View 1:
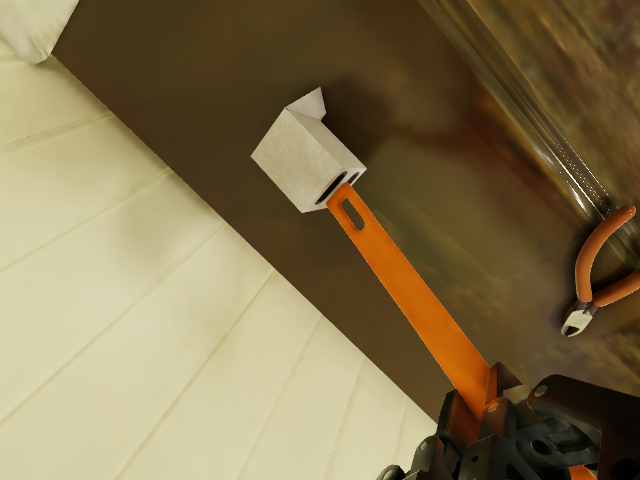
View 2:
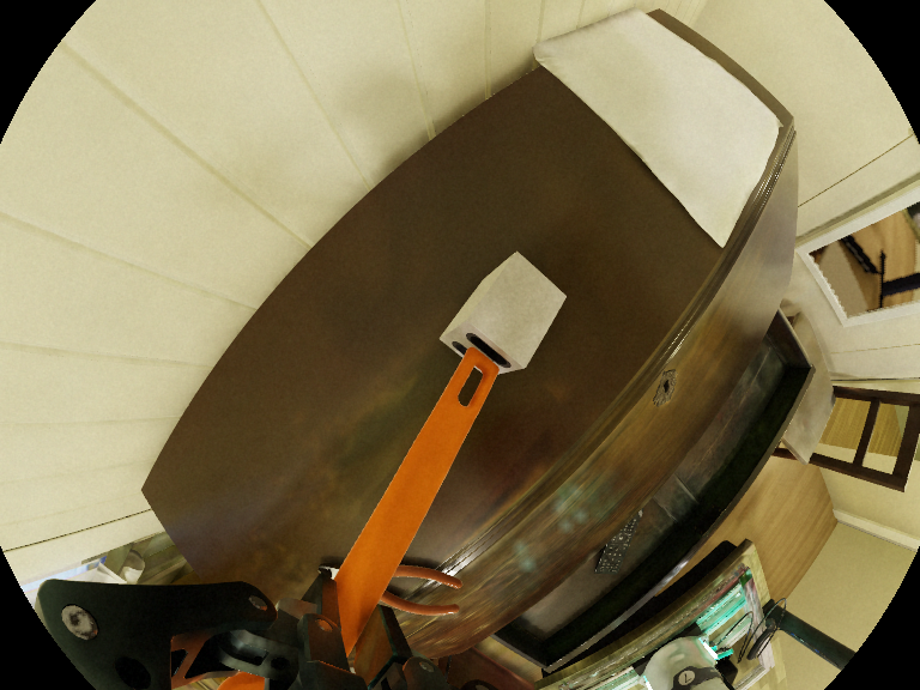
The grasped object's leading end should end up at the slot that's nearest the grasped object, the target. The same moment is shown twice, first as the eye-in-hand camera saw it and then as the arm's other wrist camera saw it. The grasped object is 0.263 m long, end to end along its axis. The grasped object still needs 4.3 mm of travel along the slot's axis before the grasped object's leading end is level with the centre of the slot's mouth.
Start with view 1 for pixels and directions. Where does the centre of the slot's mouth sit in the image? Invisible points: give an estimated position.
(331, 188)

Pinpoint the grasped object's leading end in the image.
(335, 192)

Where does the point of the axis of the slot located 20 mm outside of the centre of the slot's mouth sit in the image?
(351, 210)

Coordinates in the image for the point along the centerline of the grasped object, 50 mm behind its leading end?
(378, 250)

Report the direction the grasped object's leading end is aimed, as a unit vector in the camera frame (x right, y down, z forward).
[-0.48, -0.74, 0.47]

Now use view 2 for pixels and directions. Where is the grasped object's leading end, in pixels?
(484, 357)

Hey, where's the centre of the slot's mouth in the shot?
(488, 351)

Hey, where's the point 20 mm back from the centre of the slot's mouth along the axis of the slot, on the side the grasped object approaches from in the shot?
(468, 380)

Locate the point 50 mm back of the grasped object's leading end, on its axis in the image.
(445, 432)

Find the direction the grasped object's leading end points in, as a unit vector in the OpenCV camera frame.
[0.40, -0.67, 0.63]

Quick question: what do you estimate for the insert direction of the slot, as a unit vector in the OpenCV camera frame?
[0.54, -0.77, 0.34]

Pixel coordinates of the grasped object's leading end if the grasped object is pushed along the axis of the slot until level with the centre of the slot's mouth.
(489, 351)

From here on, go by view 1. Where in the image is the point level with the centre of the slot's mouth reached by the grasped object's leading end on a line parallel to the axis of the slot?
(331, 187)

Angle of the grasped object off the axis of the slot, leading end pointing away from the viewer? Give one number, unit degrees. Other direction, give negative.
18

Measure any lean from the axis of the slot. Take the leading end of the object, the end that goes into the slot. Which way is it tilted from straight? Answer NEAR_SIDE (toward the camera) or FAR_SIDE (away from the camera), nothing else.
FAR_SIDE

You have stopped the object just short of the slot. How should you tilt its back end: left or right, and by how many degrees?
Right, 6°

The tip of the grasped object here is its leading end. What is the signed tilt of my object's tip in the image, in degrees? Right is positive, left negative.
6°

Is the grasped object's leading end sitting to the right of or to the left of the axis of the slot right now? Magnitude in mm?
Right, 0.4 mm

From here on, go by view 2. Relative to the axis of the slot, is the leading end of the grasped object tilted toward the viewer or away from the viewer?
Away

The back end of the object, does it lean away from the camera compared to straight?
No
